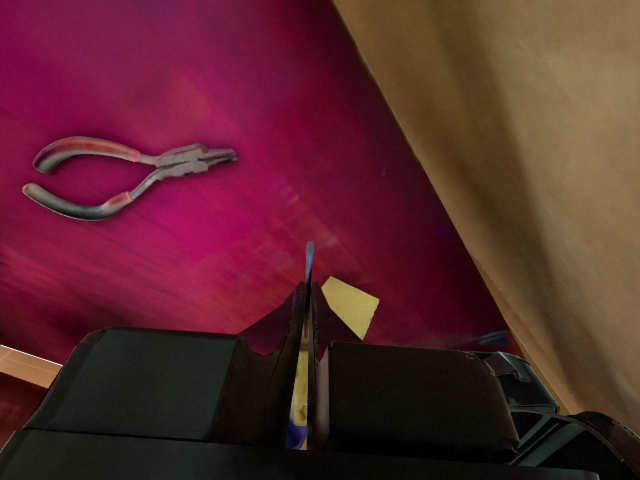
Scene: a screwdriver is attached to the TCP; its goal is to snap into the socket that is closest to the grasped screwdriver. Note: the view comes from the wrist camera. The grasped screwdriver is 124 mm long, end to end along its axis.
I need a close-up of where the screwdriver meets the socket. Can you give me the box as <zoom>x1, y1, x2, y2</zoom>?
<zoom>230, 320, 380, 470</zoom>
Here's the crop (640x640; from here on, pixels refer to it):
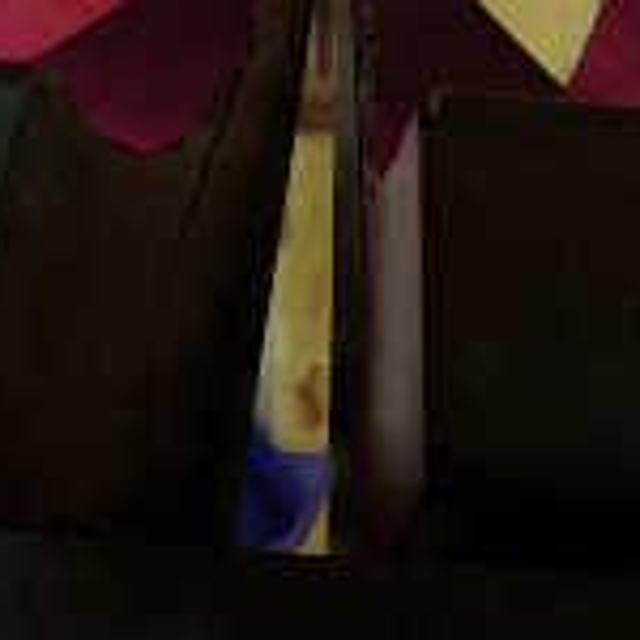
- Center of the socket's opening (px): [235, 452]
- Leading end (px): [305, 399]
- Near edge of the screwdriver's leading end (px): [291, 457]
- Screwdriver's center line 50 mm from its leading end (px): [317, 164]
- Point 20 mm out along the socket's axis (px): [247, 393]
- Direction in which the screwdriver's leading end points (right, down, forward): [-0.06, 0.88, 0.48]
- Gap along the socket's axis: 1.7 mm
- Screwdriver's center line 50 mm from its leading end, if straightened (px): [351, 228]
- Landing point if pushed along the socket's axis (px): [304, 403]
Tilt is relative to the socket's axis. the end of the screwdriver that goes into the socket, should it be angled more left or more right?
left
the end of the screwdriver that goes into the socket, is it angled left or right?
right
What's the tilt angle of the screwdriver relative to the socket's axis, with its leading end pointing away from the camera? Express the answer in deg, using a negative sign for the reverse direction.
-9
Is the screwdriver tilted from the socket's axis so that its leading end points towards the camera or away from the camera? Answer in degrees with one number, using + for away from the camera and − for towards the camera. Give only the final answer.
-9
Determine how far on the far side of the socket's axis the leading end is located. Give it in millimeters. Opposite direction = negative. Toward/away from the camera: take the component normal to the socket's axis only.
8.7
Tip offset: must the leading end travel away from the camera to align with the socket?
No
